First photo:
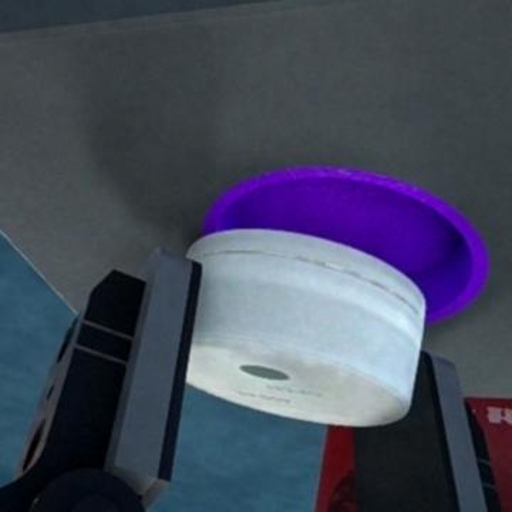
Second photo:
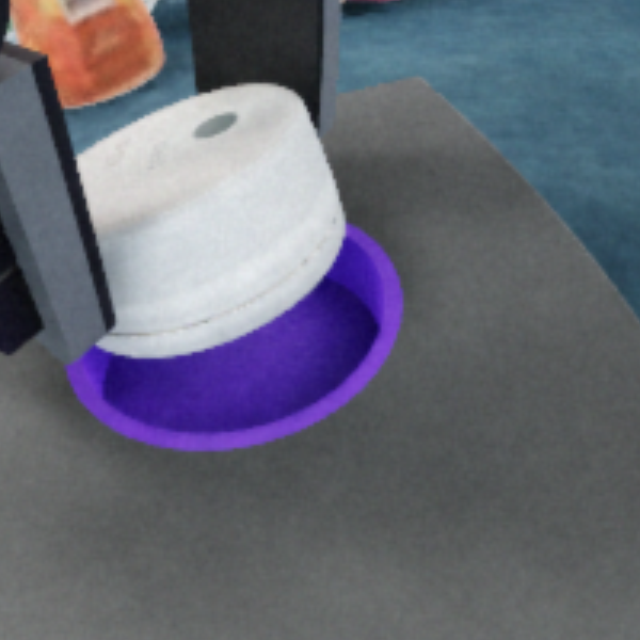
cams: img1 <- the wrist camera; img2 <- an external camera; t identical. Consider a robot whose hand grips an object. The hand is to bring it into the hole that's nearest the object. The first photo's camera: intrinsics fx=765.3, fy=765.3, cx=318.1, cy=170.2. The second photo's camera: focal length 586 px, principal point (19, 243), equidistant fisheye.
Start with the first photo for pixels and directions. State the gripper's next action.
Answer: Tilt the object's back end 2.7° to the right and 9.8° nearer to the camera, pivoting on its leading end. Move the object 5.3 mm to the right and 3.8 mm nearer to the camera. Then push it straight in.
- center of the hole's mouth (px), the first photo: (342, 259)
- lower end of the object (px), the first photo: (305, 284)
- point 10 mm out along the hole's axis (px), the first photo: (333, 312)
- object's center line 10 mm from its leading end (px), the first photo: (291, 342)
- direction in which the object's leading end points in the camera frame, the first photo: [0.21, -0.85, 0.49]
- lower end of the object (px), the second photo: (207, 259)
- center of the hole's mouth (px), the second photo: (228, 305)
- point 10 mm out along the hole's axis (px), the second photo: (212, 245)
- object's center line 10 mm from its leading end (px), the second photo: (180, 198)
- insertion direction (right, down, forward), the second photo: [0.39, 0.80, 0.46]
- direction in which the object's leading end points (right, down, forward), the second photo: [0.49, 0.81, 0.32]
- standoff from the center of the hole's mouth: 3.7 mm
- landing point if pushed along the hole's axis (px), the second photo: (212, 279)
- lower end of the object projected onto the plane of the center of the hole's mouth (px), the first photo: (308, 266)
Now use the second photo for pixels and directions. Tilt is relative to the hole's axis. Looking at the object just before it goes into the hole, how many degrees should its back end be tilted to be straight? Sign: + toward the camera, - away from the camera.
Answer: +6.6°
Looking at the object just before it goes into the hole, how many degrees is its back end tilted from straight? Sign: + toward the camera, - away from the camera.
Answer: -6.6°
